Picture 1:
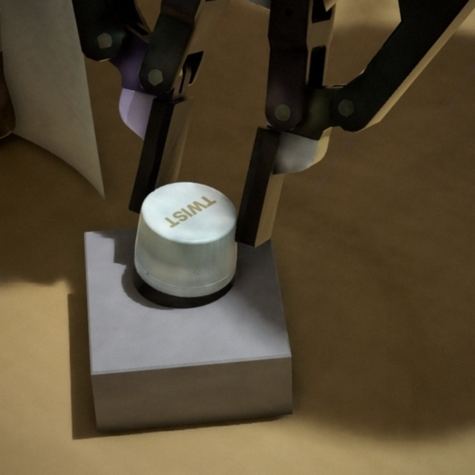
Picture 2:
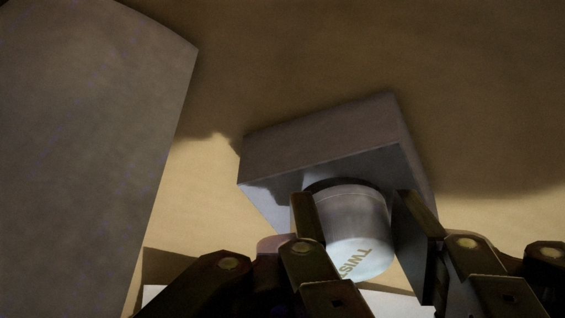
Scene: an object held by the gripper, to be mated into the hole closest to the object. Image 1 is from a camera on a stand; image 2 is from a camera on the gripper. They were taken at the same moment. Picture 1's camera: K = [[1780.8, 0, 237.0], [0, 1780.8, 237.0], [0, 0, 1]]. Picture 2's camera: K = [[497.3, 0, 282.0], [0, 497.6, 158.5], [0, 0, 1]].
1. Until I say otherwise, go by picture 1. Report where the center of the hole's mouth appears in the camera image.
(184, 273)

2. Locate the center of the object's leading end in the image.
(185, 262)

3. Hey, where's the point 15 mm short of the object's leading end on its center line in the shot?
(188, 227)

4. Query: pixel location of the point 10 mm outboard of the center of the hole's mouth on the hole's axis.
(182, 249)

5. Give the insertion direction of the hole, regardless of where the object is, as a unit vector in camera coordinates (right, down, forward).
[0.03, 0.76, 0.65]

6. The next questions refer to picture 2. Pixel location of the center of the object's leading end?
(342, 211)

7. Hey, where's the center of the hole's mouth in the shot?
(341, 204)

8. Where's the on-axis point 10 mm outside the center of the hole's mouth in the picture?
(342, 226)

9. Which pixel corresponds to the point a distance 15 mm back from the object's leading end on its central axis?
(349, 246)

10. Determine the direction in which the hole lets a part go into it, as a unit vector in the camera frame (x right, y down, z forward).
[0.04, -0.75, 0.66]

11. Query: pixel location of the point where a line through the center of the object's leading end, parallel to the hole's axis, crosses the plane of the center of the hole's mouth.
(341, 203)

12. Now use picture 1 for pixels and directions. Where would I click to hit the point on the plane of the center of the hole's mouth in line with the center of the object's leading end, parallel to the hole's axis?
(185, 271)

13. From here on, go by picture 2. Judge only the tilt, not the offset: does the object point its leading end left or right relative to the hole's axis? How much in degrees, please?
7.1° left

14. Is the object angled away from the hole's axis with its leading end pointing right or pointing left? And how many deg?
7.1° left

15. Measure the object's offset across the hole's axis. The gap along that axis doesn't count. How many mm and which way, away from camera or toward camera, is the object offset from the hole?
0.8 mm toward the camera.

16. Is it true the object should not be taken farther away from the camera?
No

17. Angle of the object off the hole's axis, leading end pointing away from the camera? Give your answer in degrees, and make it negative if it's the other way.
0.7

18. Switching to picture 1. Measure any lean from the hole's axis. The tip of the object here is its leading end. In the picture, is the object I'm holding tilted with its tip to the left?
Yes

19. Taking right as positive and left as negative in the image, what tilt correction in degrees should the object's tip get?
7.0°
